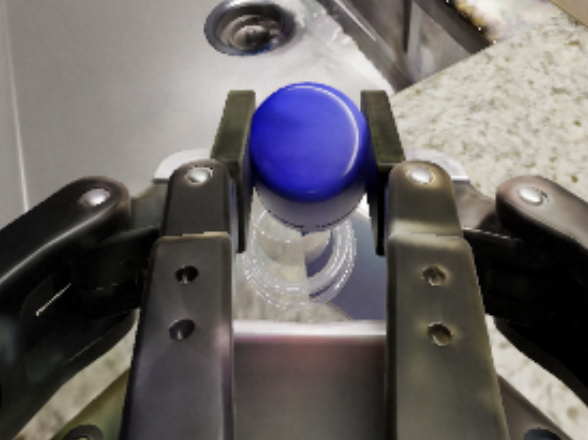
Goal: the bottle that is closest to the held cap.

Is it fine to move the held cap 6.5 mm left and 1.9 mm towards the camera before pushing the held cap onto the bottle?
No. Swing the held cap's rear end 10 degrees away from the camera, pivoting on its lower end. Then make that move, and guide it straight on.
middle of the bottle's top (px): (289, 198)
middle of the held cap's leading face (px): (310, 171)
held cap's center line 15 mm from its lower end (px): (308, 147)
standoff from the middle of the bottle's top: 8.7 mm
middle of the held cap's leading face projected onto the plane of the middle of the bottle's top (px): (312, 188)
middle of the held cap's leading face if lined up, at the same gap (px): (287, 181)
